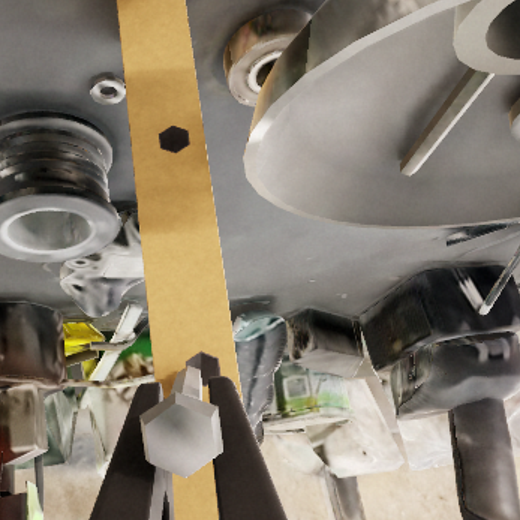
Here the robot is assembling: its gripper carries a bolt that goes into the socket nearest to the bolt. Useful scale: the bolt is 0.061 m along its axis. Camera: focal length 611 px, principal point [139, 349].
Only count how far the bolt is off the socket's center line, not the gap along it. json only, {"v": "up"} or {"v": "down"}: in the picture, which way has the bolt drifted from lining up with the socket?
{"v": "down"}
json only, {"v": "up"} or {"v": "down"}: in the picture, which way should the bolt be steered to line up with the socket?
{"v": "up"}
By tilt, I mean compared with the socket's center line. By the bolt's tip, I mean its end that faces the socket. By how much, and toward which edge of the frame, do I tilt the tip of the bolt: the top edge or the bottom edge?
20° toward the bottom edge
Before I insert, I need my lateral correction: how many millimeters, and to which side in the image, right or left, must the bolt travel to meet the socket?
2.8 mm, right
